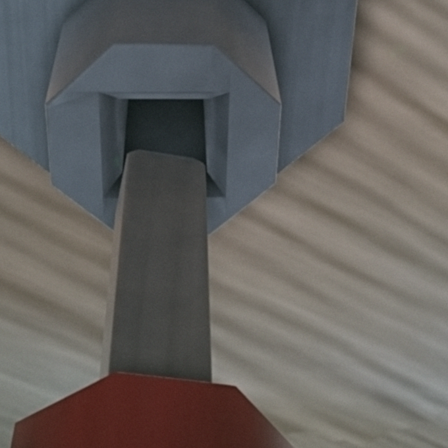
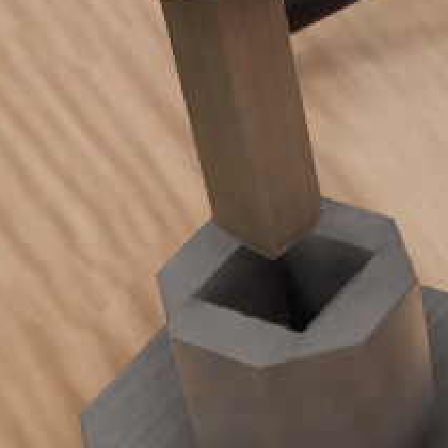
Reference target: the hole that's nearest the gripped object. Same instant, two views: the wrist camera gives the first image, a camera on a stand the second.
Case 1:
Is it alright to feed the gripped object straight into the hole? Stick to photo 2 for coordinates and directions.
Not yet. Twist the gripped object 10.6 degrees counterclockwise, as seen from its rear end. Then slide it straight in.
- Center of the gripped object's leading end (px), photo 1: [160, 176]
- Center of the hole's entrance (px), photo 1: [164, 146]
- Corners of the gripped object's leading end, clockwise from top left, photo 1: [130, 141], [202, 153], [188, 209], [119, 199]
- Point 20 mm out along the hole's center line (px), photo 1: [162, 273]
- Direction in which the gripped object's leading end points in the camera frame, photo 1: [-0.07, -0.52, 0.85]
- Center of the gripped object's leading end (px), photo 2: [273, 233]
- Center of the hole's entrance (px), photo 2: [285, 275]
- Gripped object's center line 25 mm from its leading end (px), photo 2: [225, 18]
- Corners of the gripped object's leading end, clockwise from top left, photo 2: [220, 240], [272, 200], [326, 227], [274, 268]
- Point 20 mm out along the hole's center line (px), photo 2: [253, 110]
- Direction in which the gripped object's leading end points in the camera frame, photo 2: [0.03, 0.72, 0.69]
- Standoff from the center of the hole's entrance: 5.3 mm
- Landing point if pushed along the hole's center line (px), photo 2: [281, 275]
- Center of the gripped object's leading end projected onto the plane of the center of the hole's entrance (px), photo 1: [161, 147]

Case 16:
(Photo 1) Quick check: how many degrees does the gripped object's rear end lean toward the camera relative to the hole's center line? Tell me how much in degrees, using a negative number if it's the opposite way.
-0.8

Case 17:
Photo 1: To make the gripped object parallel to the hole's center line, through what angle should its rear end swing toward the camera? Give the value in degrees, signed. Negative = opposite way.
0.8
